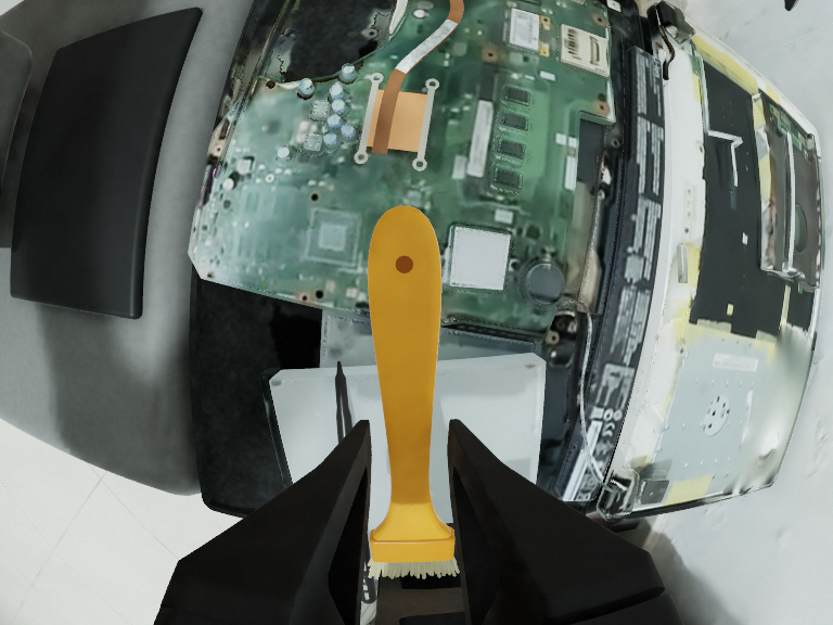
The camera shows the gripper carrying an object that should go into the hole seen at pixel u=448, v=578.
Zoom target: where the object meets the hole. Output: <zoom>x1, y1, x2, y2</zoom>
<zoom>240, 195, 670, 625</zoom>
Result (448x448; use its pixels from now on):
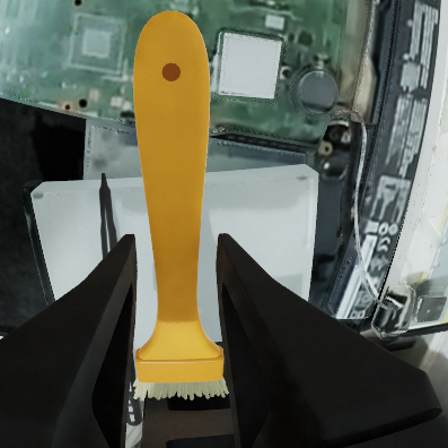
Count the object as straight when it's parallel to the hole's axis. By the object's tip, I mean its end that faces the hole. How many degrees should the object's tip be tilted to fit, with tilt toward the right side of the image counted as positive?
2°
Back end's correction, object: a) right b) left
b
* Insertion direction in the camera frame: [0.05, 0.99, 0.12]
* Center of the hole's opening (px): (217, 399)
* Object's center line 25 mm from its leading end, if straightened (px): (177, 348)
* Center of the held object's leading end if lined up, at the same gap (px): (217, 393)
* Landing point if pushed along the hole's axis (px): (181, 398)
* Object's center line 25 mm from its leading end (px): (179, 354)
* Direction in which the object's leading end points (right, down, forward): [0.01, 0.97, 0.24]
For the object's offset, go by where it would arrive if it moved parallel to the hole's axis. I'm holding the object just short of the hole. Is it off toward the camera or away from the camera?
It's off away from the camera.
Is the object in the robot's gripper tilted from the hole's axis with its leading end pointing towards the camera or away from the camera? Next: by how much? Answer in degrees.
7 deg away
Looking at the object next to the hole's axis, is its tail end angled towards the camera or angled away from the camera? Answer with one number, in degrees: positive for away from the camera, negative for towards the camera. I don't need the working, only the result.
-7
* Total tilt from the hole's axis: 7 deg
